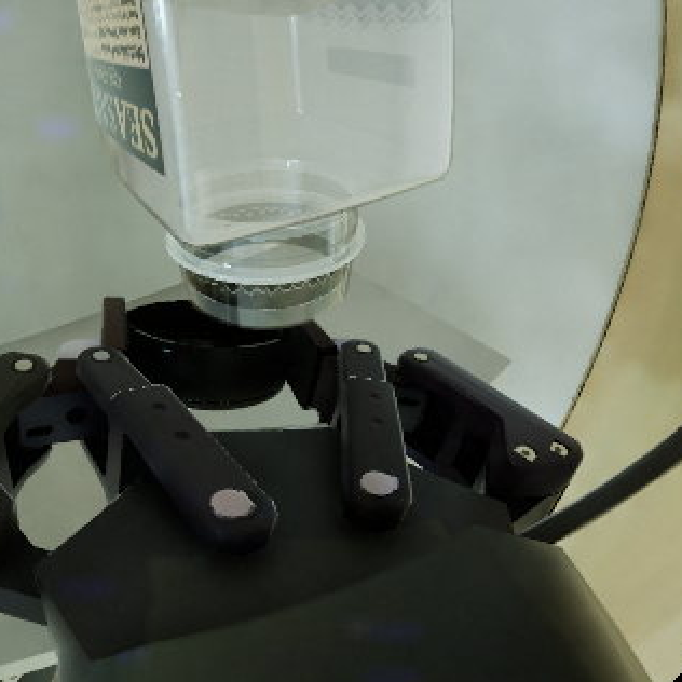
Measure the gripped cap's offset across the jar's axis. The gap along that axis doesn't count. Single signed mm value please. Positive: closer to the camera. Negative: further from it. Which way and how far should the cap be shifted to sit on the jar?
5.8

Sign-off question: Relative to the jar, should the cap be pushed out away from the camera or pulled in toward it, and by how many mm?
In toward the camera, 5.8 mm

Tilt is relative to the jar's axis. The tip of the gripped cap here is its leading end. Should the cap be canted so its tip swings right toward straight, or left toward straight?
Left

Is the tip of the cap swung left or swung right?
It's swung right.

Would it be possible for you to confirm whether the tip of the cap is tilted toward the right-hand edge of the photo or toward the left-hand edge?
It is tilted toward the right-hand edge.

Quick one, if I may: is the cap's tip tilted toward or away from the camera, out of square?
Away

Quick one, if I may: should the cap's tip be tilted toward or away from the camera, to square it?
Toward

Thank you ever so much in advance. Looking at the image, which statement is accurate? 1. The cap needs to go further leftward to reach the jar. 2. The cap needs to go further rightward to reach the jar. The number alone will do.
2

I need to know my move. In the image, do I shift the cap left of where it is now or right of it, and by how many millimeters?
Right of it, 18.6 mm
